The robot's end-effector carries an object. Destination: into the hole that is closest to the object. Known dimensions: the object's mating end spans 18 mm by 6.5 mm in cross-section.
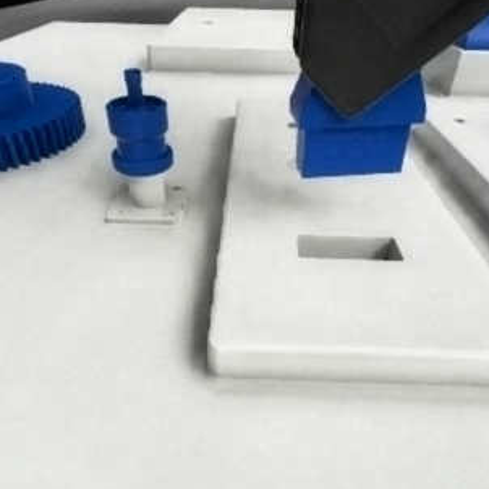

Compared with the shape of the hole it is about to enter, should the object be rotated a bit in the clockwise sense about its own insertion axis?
Yes
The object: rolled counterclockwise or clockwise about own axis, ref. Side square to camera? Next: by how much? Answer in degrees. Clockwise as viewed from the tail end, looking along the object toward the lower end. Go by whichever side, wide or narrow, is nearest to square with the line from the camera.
Counterclockwise, 20 deg
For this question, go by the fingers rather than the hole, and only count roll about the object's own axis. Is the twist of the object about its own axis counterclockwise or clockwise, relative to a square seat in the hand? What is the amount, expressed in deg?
Counterclockwise, 7 deg
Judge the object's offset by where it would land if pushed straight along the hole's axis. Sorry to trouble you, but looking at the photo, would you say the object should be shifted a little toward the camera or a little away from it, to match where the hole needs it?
toward
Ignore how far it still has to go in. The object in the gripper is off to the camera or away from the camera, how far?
Away from the camera, 5.2 mm.
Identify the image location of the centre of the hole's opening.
(347, 246)
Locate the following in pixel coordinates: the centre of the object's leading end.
(346, 167)
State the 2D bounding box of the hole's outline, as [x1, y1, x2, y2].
[295, 233, 404, 260]
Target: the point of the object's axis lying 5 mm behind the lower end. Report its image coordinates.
(350, 141)
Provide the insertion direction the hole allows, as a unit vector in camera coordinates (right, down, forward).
[-0.02, 0.83, 0.56]
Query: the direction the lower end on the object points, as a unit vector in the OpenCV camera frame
[0.02, 0.83, 0.56]
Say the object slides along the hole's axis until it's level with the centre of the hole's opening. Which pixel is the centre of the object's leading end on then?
(336, 228)
